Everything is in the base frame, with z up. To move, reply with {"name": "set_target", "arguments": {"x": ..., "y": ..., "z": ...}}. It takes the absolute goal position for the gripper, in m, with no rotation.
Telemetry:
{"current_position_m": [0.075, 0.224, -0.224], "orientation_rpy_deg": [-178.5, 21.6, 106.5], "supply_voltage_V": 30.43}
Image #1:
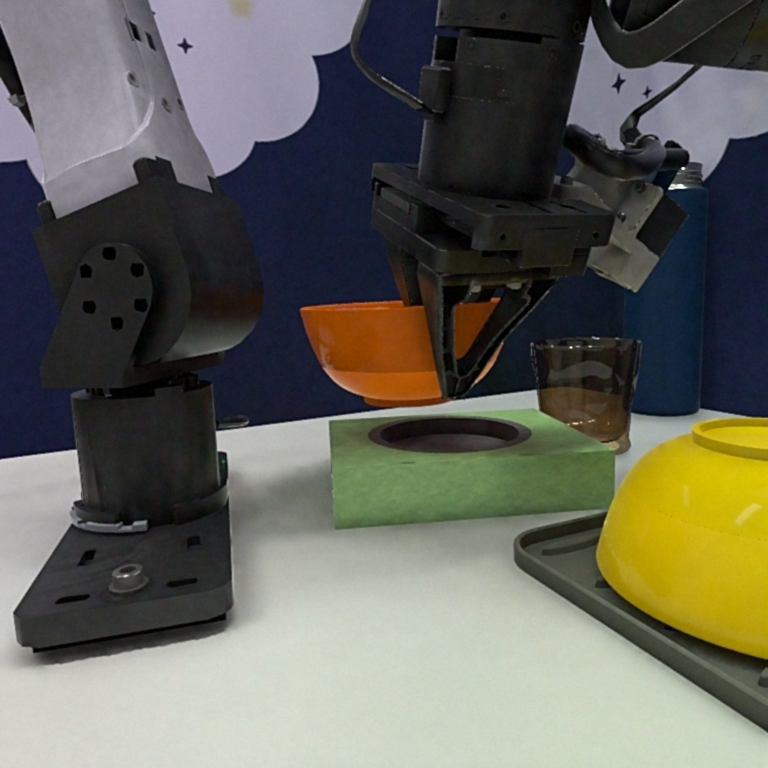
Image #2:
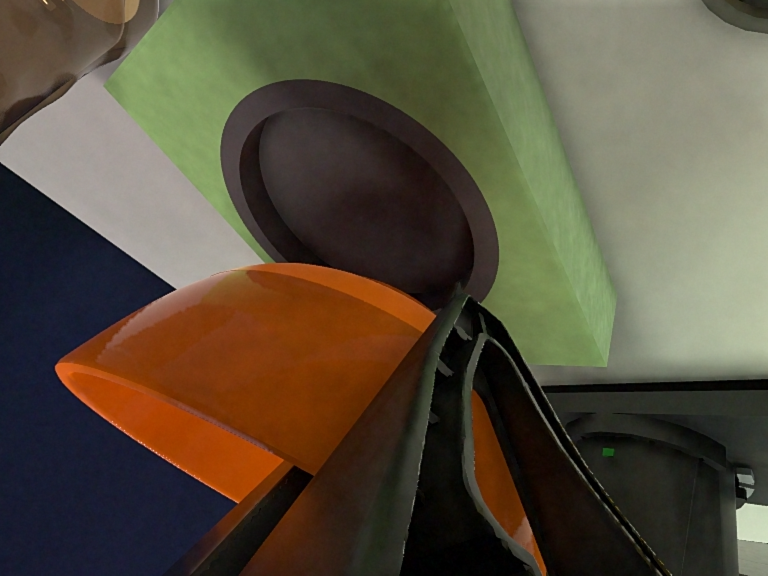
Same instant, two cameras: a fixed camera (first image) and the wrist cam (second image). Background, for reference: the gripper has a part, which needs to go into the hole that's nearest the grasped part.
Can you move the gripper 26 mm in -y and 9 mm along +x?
{"name": "set_target", "arguments": {"x": 0.084, "y": 0.198, "z": -0.224}}
